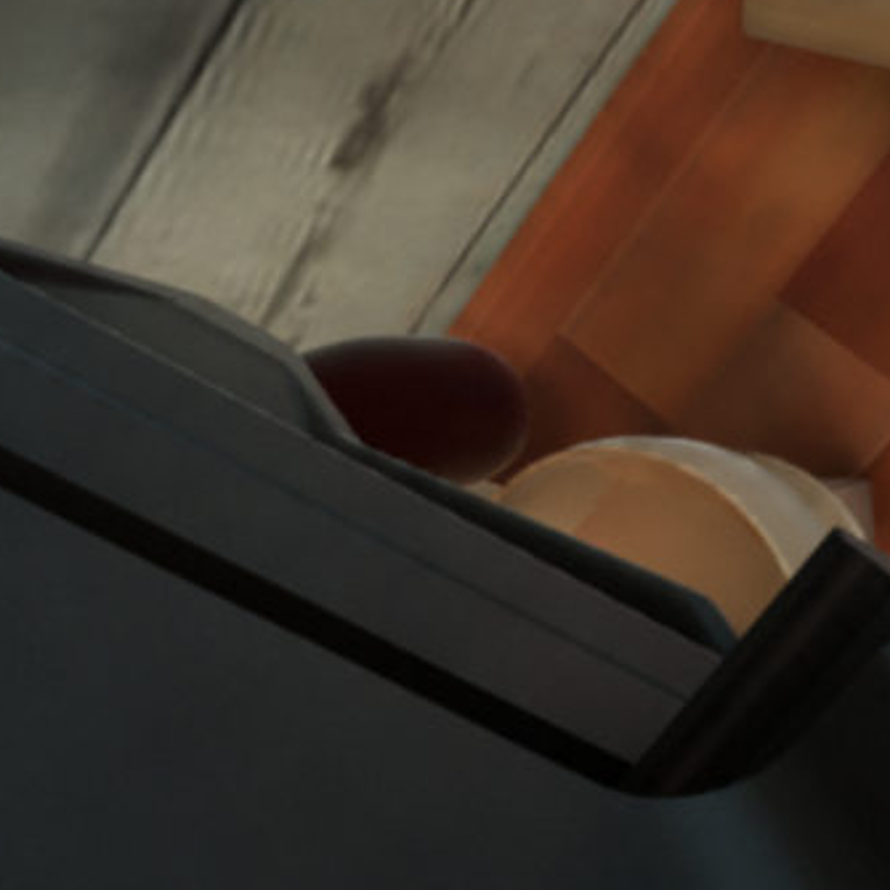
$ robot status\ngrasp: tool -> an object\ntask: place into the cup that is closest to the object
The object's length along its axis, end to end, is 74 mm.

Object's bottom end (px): [471, 411]
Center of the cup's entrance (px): [617, 631]
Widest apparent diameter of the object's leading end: 136 px
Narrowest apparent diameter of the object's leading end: 120 px
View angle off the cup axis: 23°
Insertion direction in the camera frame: [0.59, 0.11, 0.80]
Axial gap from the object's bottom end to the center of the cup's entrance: 14 mm
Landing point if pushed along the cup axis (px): [516, 410]
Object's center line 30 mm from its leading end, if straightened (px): [348, 416]
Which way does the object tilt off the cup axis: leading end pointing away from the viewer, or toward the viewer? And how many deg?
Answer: Toward, 1°
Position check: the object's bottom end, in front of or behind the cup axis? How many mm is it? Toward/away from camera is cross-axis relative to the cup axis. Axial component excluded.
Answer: Behind, 6 mm
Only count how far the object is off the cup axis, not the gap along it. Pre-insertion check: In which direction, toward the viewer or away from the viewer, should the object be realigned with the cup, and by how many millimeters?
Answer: Toward the viewer, 6 mm
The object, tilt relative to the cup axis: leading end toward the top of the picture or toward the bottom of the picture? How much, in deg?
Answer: 0°
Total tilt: 1°
